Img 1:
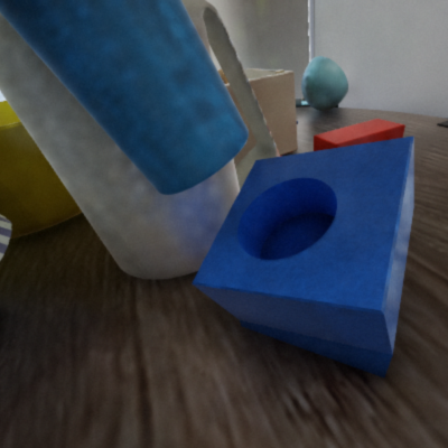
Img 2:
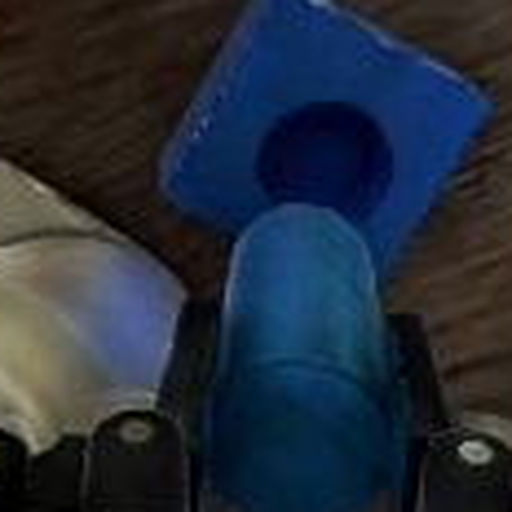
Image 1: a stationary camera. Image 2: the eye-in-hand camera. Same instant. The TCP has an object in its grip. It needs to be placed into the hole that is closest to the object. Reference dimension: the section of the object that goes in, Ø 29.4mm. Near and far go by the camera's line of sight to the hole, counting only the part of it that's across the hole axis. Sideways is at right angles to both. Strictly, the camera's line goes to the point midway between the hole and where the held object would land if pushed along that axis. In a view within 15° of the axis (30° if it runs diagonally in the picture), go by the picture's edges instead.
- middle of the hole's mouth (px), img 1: (283,215)
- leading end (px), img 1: (203,161)
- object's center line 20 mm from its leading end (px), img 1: (149,82)
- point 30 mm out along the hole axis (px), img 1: (234,124)
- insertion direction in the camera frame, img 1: [0.40, 0.52, 0.75]
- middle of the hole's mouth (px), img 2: (324,169)
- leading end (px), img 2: (301,268)
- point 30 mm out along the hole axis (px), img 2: (348,219)
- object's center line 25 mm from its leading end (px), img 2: (300,330)
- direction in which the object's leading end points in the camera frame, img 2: [0.03, -0.21, 0.98]
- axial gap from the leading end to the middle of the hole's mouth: 2.2 cm
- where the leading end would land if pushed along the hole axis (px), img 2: (288,227)
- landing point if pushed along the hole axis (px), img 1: (242,215)
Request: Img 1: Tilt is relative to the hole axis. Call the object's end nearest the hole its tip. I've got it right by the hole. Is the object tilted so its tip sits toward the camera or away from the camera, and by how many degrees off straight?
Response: Tip toward the camera, 8.4°
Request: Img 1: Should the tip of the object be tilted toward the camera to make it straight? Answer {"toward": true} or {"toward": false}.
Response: {"toward": false}
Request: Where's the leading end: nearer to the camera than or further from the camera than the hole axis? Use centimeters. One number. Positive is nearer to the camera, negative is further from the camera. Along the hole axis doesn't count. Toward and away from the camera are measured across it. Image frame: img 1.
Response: -1.1
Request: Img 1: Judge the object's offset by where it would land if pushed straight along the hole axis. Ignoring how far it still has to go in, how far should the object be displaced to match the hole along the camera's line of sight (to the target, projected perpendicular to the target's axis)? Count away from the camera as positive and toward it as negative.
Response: -11 mm
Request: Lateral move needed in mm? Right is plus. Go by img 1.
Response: 11 mm
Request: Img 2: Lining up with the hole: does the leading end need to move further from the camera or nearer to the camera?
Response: nearer
